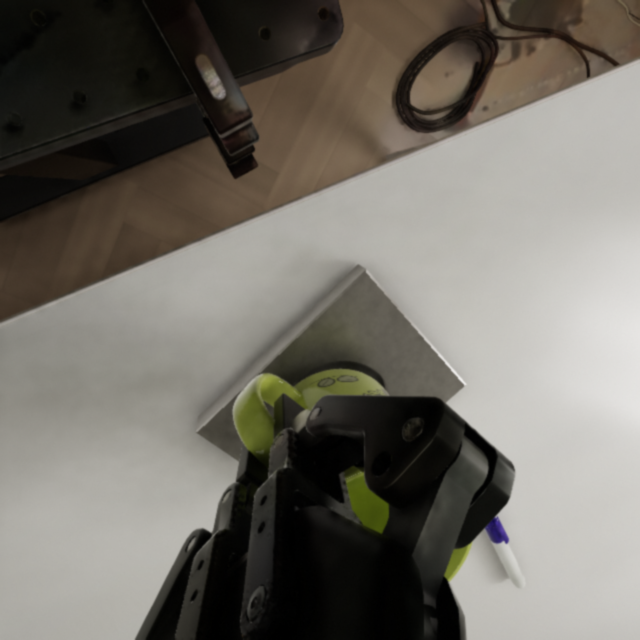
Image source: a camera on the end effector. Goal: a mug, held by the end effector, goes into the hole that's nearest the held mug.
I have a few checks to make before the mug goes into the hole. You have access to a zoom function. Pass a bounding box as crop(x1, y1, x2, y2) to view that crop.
crop(150, 340, 430, 620)
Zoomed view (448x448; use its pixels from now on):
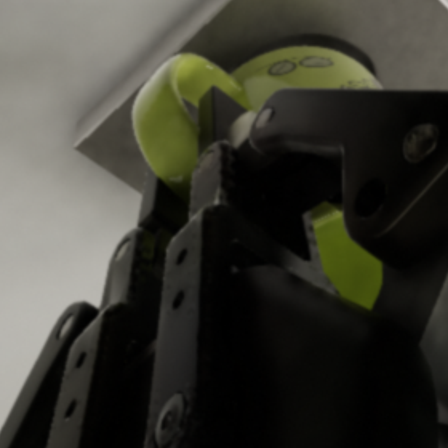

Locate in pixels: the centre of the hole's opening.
(299, 117)

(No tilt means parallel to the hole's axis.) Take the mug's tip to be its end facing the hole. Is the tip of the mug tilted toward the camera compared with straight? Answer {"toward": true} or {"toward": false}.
{"toward": false}

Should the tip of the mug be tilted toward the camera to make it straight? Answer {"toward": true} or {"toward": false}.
{"toward": true}

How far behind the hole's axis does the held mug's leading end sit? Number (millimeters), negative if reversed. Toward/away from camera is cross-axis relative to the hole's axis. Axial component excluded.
-8.7

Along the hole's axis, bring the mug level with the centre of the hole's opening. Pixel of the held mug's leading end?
(283, 107)

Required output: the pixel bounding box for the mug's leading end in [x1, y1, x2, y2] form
[195, 45, 389, 220]

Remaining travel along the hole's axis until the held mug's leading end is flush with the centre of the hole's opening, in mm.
22.5 mm

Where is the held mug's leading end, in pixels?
(295, 136)

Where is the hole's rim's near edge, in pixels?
(267, 42)

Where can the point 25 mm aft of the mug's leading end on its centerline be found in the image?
(309, 173)
